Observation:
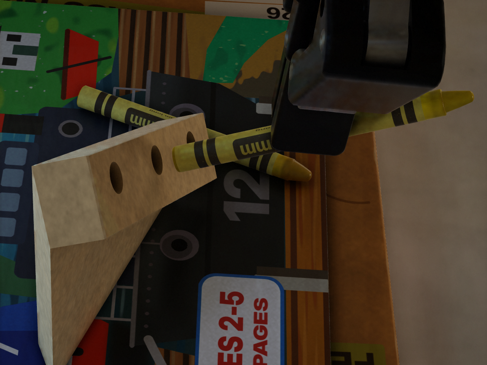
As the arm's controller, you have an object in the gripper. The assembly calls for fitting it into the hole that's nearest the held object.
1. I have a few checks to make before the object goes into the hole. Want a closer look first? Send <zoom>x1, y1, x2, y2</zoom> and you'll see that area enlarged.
<zoom>70, 70, 230, 230</zoom>
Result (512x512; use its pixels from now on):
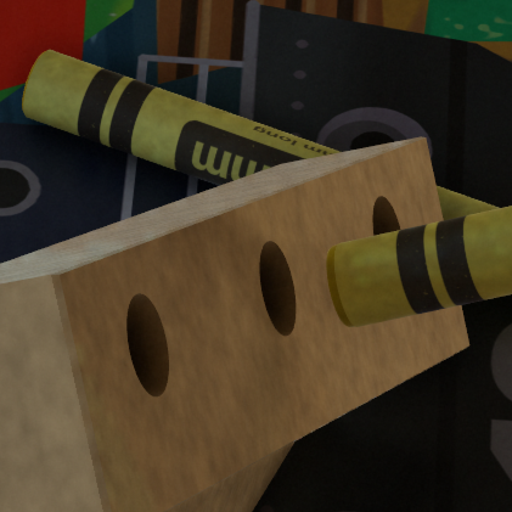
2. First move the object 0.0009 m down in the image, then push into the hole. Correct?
No. That move goes the wrong way. Swing the object's back end 3 degrees toward the camera, pivoting on its leading end. Shift the object 0.0009 m up in the image. Then guide it straight in.
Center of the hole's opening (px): (277, 288)
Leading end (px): (338, 287)
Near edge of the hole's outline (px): (261, 291)
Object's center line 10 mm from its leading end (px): (438, 265)
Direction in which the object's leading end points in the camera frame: [-0.95, 0.20, 0.22]
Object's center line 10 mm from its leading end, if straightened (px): (437, 268)
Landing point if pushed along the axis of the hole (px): (279, 298)
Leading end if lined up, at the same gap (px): (336, 277)
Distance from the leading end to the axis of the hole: 0.0009 m
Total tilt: 4 degrees
